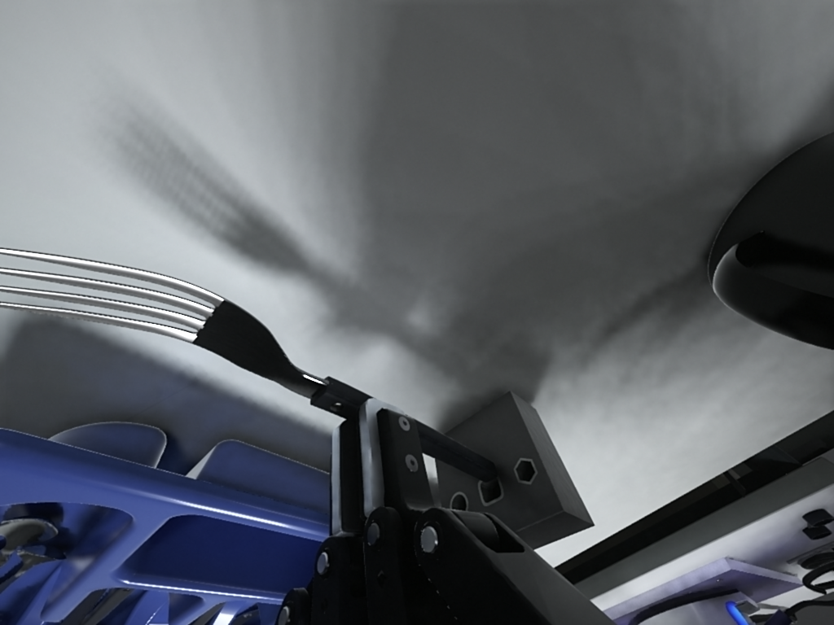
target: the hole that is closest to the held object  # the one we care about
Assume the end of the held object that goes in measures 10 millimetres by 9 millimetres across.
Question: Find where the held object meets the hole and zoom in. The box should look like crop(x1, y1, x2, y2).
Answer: crop(450, 430, 550, 530)
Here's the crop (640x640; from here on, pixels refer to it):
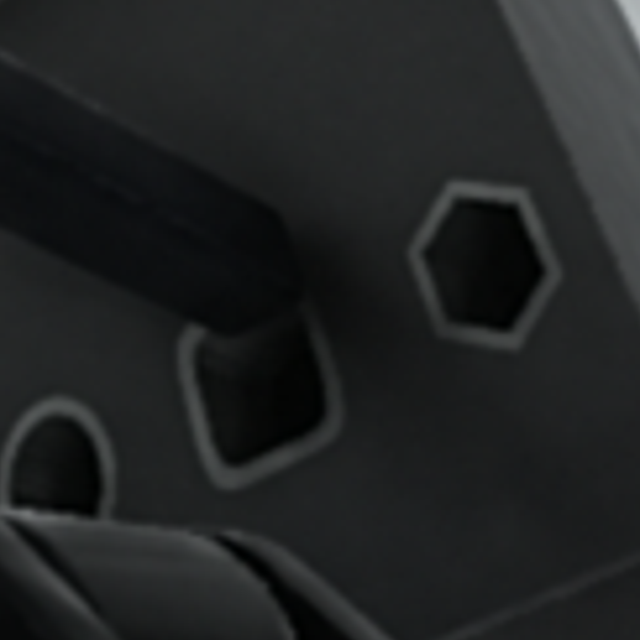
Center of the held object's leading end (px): (254, 273)
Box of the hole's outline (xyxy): [184, 282, 336, 478]
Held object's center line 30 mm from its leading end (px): (28, 168)
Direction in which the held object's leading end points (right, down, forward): [0.71, 0.54, 0.46]
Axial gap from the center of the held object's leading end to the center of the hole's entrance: 1.1 mm
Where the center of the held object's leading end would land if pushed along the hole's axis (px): (262, 277)

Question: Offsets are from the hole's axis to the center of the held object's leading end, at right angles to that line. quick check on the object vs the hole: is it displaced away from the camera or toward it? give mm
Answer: away from the camera, 2.2 mm

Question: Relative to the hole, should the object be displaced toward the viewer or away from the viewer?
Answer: Toward the viewer

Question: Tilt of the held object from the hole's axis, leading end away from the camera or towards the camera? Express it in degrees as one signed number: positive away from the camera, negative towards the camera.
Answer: 1

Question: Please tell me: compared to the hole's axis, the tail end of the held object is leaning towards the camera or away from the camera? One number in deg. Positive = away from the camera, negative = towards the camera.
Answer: -1
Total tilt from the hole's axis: 1°
